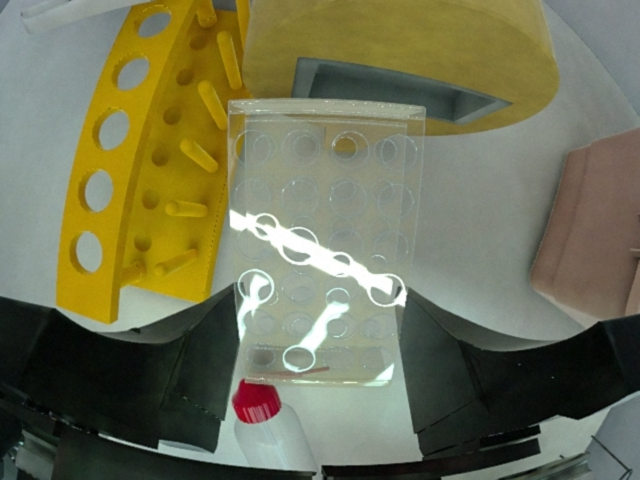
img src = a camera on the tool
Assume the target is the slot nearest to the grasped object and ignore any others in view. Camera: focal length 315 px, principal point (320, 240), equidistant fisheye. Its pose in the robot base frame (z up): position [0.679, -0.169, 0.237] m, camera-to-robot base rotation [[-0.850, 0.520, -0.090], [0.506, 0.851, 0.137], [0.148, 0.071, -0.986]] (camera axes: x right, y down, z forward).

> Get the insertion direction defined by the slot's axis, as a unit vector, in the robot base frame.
[-0.55, -0.83, 0.00]
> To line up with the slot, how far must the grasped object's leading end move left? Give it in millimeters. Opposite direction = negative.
-30
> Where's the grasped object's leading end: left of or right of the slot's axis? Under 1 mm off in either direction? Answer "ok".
Left
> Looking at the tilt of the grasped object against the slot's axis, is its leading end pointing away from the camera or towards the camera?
Towards
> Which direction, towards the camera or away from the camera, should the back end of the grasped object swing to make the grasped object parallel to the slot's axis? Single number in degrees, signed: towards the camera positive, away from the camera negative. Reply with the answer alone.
14
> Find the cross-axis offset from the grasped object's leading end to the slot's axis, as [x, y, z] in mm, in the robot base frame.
[-24.8, 16.5, 6.8]
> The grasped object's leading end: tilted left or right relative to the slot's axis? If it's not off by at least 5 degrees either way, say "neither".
neither
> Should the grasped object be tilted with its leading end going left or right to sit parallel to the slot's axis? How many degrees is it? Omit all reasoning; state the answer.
Left, 1 degree
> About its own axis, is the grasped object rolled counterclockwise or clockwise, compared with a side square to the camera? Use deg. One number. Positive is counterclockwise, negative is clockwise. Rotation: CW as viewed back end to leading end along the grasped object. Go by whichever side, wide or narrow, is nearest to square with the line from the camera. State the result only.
0
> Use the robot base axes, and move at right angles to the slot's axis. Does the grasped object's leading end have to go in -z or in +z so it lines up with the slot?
+z
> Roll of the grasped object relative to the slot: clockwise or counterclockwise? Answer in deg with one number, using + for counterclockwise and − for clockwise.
9
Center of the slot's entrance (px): (401, 95)
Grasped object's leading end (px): (326, 104)
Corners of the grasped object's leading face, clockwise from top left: (227, 99), (426, 106), (404, 113), (248, 108)
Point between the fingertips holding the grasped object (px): (320, 283)
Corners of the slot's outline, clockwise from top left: (318, 63), (496, 101), (454, 121), (307, 98)
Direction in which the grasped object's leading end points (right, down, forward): [0.03, -0.95, -0.31]
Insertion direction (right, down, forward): [0.05, -1.00, -0.06]
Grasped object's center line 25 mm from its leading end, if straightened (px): (324, 162)
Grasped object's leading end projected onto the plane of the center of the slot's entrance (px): (327, 91)
